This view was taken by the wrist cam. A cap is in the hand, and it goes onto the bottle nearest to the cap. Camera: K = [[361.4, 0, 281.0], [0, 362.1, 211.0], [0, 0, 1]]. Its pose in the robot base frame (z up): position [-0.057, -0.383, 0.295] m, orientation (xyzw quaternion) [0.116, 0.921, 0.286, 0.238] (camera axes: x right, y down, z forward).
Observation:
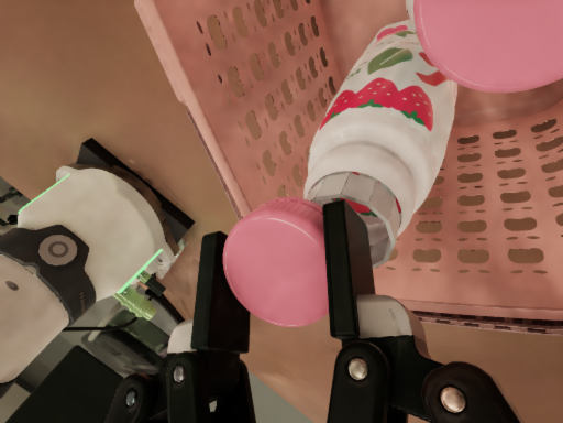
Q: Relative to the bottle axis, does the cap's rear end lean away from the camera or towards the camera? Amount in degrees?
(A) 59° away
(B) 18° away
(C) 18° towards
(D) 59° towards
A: C
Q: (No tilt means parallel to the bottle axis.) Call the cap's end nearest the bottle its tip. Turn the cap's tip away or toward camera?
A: toward
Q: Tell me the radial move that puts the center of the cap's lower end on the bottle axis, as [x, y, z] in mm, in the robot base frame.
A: [-15.5, 0.4, 0.0]
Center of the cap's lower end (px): (293, 252)
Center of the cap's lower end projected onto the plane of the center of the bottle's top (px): (302, 237)
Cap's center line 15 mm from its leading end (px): (277, 272)
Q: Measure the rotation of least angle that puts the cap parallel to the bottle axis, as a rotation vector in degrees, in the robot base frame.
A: [-18, 7, 0]
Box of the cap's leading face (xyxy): [242, 197, 351, 304]
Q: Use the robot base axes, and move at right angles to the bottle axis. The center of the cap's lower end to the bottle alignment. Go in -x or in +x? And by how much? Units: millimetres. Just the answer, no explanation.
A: -x, 15 mm
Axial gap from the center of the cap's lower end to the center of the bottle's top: 9 mm
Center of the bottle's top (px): (342, 236)
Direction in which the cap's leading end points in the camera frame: [0.36, -0.29, 0.88]
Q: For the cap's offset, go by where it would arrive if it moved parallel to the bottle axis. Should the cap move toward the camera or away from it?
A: toward
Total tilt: 19°
